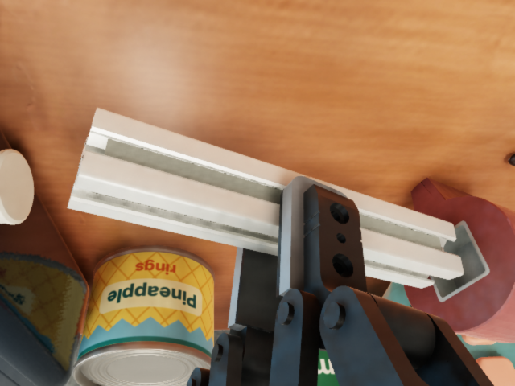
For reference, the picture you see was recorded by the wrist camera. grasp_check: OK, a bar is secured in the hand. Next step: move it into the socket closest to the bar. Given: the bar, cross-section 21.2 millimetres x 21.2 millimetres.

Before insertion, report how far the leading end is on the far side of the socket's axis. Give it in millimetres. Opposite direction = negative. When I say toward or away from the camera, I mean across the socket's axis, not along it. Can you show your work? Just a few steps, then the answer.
Leading end at (435, 256), socket at (452, 261)
Gap along the axis ≈ 11.8 mm
Pushed straight in, it lands at (456, 262)
Its miss has a component of 4.4 px closer to the camera
Scale that way ≈ 2.08 px/mm
Offset = 4.4 / 2.08 = 2.1 mm
Final answer: -2.1

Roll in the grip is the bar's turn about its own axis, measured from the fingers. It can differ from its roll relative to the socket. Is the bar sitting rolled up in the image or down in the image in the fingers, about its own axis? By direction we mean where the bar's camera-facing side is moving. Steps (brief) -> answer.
Across its leading end, its midline runs from (431, 231) to (440, 282)
Square in the fingers, that would run from (428, 232) to (442, 281)
So it's rolled about 6° down in the image
Final answer: Down

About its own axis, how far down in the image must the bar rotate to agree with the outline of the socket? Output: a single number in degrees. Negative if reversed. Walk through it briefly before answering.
Across its leading end, its midline runs from (431, 231) to (440, 282)
Matched to the socket, that would run from (426, 234) to (446, 279)
So it's rolled about 14° down in the image
Final answer: -14

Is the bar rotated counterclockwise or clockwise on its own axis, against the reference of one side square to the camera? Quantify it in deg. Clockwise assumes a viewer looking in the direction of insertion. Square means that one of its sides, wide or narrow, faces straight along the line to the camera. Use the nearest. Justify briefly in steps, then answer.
Across its leading end, its midline runs from (431, 231) to (440, 282)
Square to the camera, that would run from (442, 230) to (428, 282)
So it's rolled about 30° counterclockwise
Final answer: Counterclockwise, 30°

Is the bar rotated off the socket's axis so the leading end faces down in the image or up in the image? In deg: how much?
Up, 1°
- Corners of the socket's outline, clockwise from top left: (423, 252), (462, 223), (486, 271), (441, 298)
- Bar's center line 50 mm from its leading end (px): (333, 228)
